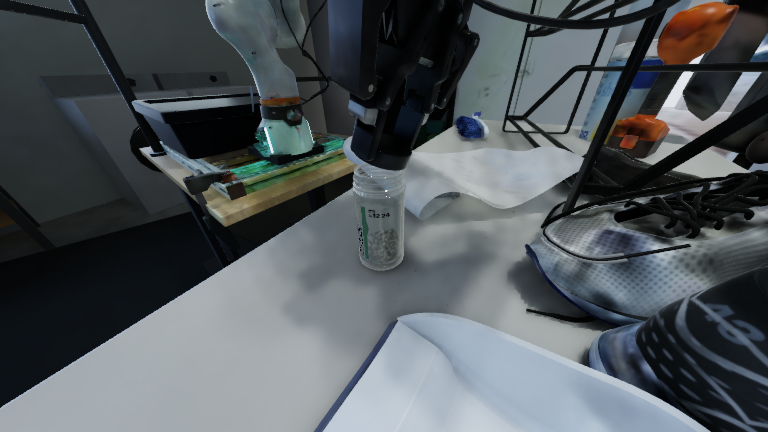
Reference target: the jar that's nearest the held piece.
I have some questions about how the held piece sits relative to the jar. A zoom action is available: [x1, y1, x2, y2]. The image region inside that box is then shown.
[330, 120, 430, 220]
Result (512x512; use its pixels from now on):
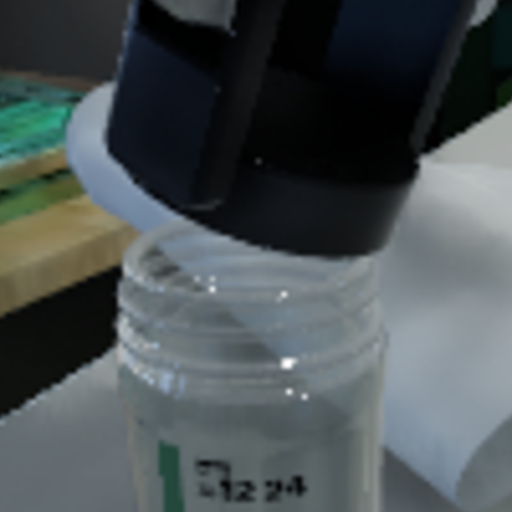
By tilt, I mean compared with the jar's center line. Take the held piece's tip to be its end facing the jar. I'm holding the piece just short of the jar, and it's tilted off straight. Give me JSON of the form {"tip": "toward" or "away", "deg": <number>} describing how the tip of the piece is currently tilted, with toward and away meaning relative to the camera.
{"tip": "away", "deg": 5}
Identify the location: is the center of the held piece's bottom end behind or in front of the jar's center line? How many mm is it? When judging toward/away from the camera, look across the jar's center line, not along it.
Can't tell exactly from this view: probably between 5 mm behind and 15 mm behind. A closer look or another angle would help.
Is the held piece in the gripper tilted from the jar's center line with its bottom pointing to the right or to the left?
left
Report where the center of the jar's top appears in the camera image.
[247, 249]
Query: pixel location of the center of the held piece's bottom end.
[257, 185]
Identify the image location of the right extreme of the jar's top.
[375, 245]
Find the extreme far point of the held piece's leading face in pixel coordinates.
[258, 134]
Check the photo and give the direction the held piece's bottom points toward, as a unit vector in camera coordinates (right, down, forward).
[-0.30, 0.77, 0.56]
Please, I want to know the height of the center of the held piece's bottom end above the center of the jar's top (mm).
9
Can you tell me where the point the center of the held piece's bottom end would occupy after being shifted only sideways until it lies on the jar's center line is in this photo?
[246, 198]
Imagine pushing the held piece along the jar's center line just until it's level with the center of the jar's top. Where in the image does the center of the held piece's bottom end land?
[258, 235]
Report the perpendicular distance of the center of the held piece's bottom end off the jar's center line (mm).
7
